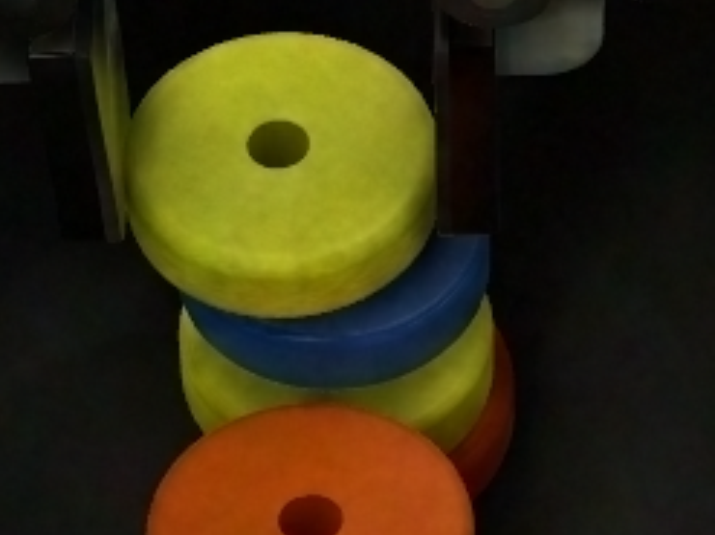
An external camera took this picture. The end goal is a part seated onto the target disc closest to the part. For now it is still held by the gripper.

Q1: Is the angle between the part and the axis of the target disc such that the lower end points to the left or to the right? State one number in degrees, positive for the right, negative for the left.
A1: 1.8
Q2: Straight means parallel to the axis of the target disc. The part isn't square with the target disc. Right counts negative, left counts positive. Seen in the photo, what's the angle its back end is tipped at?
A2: 1.8°
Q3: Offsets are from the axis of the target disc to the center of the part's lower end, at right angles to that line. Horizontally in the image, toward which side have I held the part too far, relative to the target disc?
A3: The left.
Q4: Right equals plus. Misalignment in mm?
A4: -5.4 mm
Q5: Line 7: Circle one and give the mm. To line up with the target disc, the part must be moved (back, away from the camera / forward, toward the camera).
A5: Back, away from the camera, 1.3 mm
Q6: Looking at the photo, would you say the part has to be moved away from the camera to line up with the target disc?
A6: Yes
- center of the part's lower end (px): (284, 200)
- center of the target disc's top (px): (331, 217)
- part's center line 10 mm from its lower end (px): (280, 146)
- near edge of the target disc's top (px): (336, 341)
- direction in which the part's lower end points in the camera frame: [0.03, 0.63, 0.78]
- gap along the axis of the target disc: 5.0 mm
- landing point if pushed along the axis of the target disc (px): (285, 227)
